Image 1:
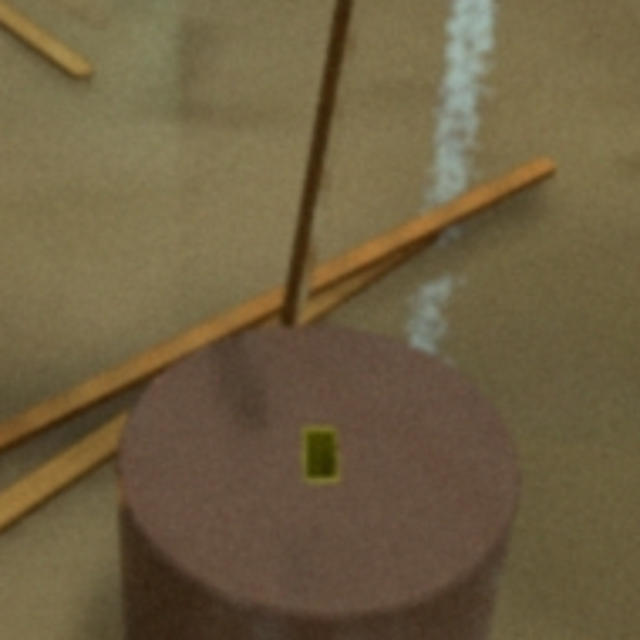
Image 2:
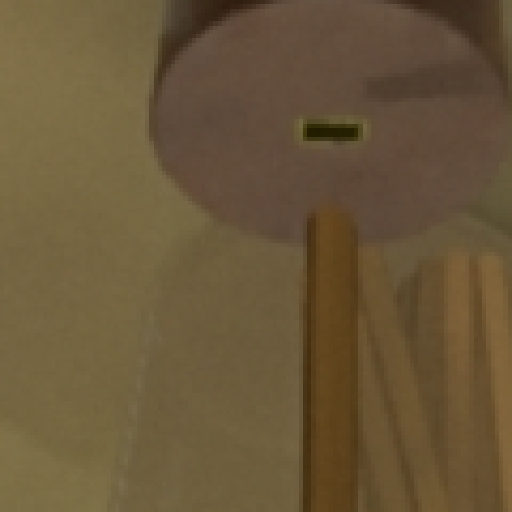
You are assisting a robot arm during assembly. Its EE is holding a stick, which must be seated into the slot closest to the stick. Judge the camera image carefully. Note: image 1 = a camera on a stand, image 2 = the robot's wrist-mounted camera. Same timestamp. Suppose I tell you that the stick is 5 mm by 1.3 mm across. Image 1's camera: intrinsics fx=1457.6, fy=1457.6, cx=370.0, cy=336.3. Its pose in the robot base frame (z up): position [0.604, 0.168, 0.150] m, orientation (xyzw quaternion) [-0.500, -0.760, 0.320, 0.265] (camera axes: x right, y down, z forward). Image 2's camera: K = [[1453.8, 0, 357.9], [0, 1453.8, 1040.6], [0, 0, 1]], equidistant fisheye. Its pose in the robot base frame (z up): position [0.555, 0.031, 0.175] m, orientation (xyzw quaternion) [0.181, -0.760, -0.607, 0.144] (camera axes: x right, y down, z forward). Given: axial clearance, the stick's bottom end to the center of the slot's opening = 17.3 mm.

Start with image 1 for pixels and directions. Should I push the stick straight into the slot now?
Not yet. Tilt the stick's back end 5.2 degrees left, pivoting on its leading end. Twist it 17.7 degrees counterclockwise, as seen from its back end. Shift the stick 3.7 mm right. Then slide it straight in.
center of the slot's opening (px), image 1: x=320, y=453
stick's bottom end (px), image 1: x=291, y=321
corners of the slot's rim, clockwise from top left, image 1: x=304, y=429, x=335, y=430, x=337, y=478, x=305, y=478
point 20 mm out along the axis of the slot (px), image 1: x=334, y=301
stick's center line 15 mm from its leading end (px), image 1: x=315, y=189
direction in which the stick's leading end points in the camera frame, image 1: [-0.17, 0.75, 0.64]
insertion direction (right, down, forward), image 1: [-0.08, 0.75, 0.65]
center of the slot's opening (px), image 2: x=331, y=131
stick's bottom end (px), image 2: x=332, y=211
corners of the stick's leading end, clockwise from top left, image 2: x=312, y=202, x=355, y=212, x=351, y=219, x=308, y=210
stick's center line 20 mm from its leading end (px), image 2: x=330, y=363
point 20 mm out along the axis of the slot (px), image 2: x=329, y=252
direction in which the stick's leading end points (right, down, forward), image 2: [0.00, -0.99, 0.13]
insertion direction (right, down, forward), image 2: [0.00, -0.98, 0.22]
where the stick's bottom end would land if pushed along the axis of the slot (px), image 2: x=333, y=107
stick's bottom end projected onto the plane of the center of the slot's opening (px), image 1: x=283, y=451
